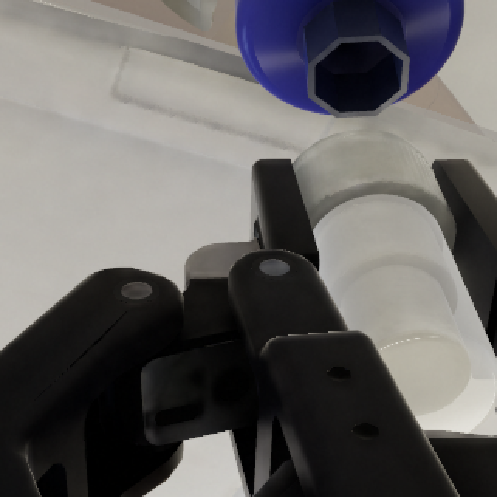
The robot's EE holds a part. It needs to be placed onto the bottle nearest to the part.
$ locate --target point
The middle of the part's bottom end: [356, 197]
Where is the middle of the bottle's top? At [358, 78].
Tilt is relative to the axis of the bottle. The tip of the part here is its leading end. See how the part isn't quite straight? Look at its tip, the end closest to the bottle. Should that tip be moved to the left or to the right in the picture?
Right
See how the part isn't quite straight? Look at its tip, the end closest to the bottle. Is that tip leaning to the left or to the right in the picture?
Left
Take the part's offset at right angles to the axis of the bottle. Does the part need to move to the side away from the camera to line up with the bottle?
Yes
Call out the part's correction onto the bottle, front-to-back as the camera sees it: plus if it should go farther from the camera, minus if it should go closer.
+1.7 mm
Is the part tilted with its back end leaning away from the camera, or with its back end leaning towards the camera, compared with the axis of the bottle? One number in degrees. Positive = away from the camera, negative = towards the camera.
-10.5
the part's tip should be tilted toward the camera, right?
yes
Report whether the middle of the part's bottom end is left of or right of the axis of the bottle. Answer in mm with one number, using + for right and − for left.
-4.1
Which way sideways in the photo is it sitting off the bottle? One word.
left
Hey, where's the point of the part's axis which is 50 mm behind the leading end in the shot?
[419, 392]
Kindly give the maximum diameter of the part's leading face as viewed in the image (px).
158 px
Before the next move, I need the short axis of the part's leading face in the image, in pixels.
129 px
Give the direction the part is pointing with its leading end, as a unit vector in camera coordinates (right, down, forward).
[0.02, -0.51, 0.86]
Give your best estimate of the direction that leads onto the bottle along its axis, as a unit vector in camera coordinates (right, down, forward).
[0.06, -0.67, 0.74]
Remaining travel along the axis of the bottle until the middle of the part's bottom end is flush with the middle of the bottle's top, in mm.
37.5 mm
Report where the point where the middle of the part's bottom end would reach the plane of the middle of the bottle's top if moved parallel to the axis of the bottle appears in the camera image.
[337, 75]
